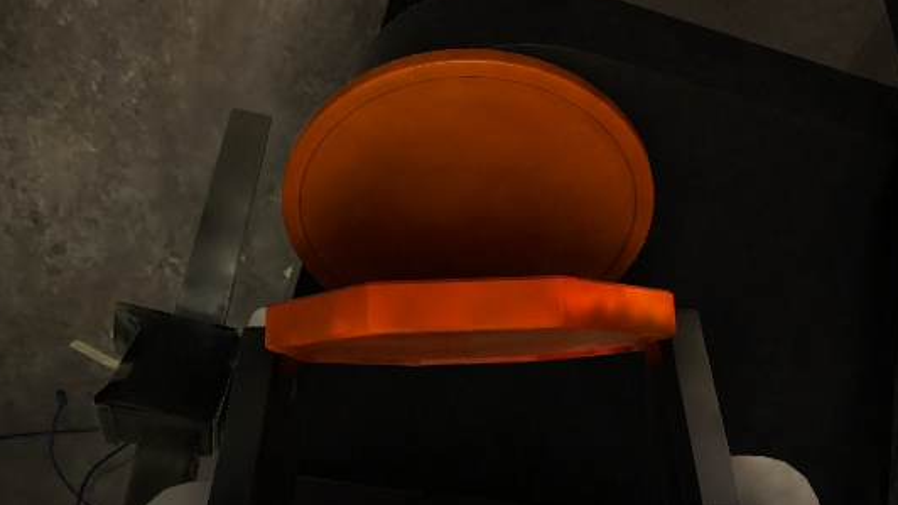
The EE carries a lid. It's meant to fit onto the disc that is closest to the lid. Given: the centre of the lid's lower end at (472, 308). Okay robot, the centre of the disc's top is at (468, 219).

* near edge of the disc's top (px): (464, 59)
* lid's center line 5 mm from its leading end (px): (473, 338)
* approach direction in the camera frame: [-0.03, -0.71, 0.71]
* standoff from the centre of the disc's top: 1.7 cm
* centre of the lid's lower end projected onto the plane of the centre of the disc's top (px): (470, 236)
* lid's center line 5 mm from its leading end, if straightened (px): (472, 331)

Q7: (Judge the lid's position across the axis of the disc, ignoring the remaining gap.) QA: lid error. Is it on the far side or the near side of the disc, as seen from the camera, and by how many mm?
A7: Far side, 4 mm

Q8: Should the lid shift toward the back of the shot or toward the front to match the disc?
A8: Toward the front

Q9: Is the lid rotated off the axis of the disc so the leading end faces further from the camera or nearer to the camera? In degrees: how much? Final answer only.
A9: 33.9 deg nearer

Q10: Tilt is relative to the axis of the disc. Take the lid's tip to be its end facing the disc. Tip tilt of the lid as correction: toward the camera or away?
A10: As correction, the tip should be tilted 33.9° away from the camera.
